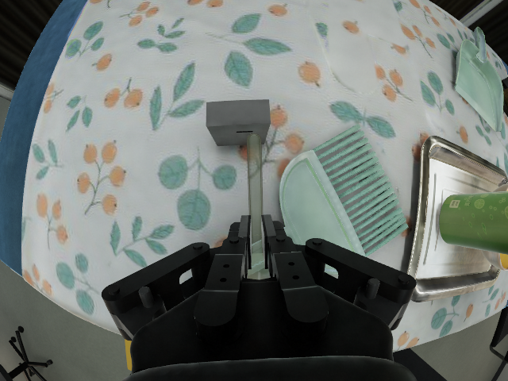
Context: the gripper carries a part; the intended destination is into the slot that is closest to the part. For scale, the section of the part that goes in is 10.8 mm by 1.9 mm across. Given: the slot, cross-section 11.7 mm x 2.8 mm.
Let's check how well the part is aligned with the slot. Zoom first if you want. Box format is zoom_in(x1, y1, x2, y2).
zoom_in(210, 90, 310, 190)
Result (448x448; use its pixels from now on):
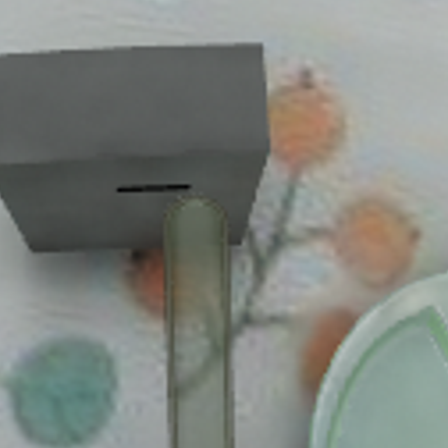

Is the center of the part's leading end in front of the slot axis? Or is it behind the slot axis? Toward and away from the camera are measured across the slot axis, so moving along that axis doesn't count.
behind

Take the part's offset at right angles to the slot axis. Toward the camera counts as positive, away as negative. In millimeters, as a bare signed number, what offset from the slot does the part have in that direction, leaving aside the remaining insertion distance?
-4.5
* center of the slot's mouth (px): x=153, y=188
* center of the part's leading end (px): x=194, y=195
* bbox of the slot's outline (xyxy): [116, 184, 190, 192]
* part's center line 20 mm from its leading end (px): x=198, y=316
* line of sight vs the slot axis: 72°
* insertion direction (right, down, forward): [-0.04, -1.00, 0.04]

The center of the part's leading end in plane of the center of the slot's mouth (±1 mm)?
yes
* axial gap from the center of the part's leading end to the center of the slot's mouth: 0.0 mm
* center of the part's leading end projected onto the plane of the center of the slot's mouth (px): x=194, y=195
